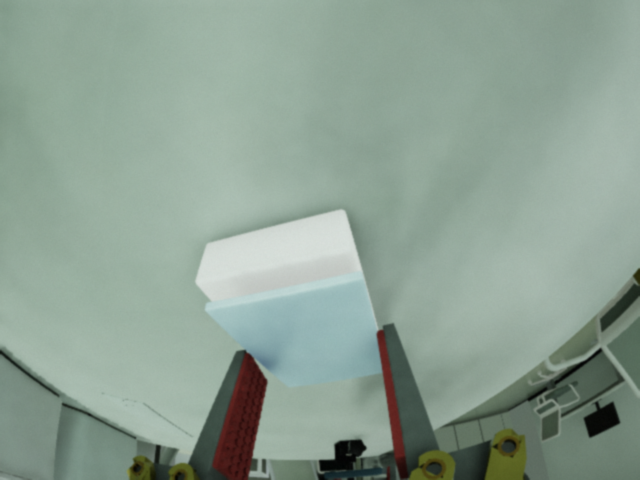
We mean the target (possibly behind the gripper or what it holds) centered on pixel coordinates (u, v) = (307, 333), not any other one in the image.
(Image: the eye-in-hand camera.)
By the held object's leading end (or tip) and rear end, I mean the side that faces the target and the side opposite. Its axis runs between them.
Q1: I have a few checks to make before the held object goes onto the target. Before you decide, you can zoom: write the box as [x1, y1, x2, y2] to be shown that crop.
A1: [90, 120, 450, 480]
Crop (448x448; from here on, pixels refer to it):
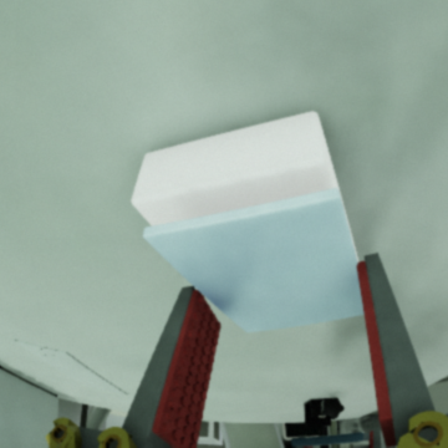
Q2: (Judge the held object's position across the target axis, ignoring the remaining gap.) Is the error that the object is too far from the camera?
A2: No
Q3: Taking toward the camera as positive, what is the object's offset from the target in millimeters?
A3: 16.4 mm
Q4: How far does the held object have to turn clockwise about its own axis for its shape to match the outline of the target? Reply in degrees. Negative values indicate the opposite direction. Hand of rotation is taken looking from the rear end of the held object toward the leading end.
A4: -0.3
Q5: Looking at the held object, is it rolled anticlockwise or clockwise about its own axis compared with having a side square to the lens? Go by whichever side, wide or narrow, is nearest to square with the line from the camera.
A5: anticlockwise
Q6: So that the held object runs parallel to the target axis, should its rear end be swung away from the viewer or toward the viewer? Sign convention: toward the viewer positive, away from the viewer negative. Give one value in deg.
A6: -0.1
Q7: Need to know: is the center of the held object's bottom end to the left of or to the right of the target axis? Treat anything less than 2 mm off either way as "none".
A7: right
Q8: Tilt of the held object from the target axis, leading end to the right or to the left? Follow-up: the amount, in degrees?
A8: 1.1° left
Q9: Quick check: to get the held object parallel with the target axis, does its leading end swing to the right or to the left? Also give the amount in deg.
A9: 1.1° right
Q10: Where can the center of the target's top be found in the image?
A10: (270, 265)
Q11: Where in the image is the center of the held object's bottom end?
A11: (278, 278)
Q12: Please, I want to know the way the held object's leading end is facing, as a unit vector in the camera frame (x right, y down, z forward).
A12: [-0.06, -0.69, 0.73]
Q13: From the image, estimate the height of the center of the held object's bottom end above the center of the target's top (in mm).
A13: 14.3
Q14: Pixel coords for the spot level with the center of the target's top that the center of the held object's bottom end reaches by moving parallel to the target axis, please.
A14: (277, 244)
